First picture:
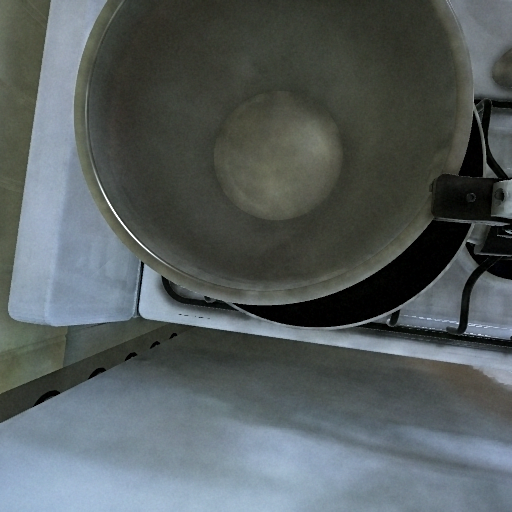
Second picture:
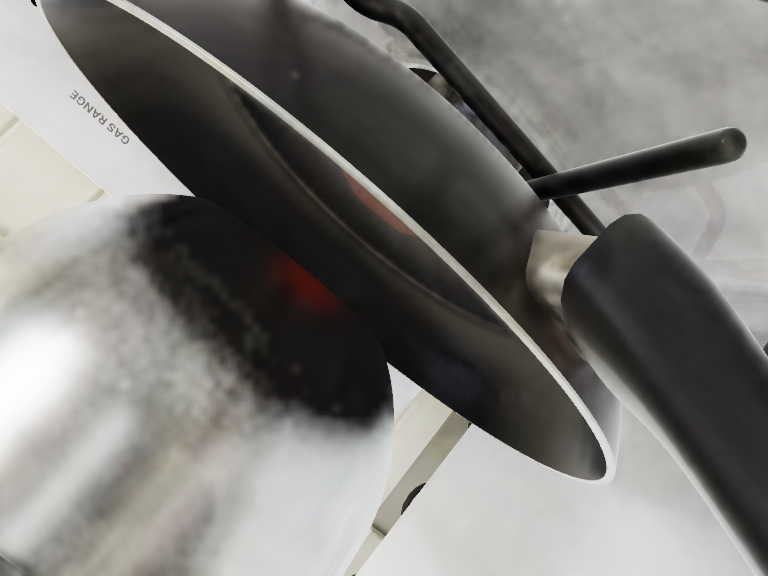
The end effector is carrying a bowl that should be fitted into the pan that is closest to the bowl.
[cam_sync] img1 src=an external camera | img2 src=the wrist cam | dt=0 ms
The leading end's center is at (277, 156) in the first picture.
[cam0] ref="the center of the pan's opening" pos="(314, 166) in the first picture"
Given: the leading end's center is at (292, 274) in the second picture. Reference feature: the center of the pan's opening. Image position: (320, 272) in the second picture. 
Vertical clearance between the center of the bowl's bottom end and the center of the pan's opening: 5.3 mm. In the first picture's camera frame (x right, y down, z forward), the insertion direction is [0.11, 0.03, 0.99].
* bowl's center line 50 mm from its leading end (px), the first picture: (272, 138)
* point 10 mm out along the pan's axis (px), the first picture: (314, 163)
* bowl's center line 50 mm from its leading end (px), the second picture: (222, 359)
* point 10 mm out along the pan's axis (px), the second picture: (305, 290)
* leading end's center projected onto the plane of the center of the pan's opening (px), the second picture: (300, 266)
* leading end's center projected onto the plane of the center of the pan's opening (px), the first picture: (277, 157)
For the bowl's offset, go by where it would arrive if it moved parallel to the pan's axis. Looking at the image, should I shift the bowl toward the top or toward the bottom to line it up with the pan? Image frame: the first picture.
Shift it toward the bottom of the image.
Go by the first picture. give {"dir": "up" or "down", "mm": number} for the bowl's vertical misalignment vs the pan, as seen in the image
{"dir": "up", "mm": 7.7}
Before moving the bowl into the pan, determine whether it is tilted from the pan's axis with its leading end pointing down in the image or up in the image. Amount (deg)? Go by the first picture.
up, 2°
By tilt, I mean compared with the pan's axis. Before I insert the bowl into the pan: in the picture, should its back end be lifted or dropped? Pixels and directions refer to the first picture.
Lifted
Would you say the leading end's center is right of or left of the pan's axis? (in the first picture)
left
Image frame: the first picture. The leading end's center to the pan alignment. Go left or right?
right
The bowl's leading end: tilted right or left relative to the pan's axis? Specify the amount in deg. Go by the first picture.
right, 1°
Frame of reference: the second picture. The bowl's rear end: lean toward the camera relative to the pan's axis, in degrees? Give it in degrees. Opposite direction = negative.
-1
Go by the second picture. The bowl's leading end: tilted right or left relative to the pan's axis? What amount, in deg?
left, 1°
